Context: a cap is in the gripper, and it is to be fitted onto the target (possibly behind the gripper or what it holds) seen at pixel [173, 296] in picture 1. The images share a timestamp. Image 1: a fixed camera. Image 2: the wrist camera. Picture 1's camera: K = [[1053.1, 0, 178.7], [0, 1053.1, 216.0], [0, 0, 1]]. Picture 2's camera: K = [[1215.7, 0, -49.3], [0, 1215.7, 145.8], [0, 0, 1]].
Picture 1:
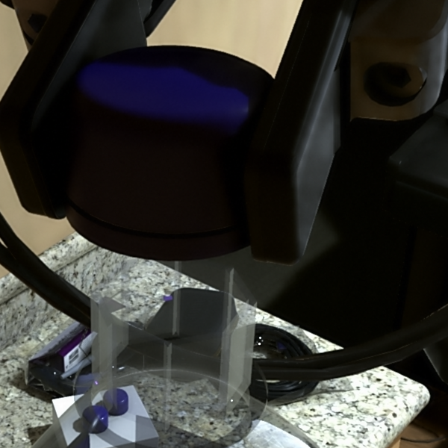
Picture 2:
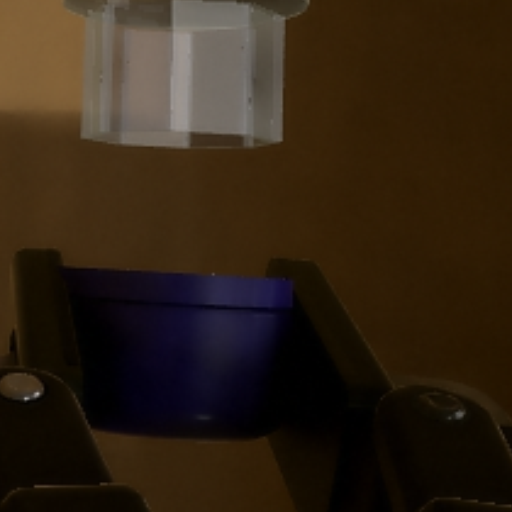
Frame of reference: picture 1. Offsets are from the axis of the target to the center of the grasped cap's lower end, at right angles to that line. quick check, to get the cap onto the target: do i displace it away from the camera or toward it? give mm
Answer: away from the camera, 1.9 mm
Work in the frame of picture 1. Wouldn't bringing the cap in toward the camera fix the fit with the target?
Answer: No
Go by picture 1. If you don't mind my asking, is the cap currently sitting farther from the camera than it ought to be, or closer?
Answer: closer
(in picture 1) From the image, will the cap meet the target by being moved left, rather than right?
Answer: No
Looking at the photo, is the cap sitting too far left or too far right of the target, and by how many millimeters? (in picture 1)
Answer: Too far left, 0.7 mm
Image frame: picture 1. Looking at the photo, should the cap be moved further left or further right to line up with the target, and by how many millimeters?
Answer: Further right, 0.7 mm
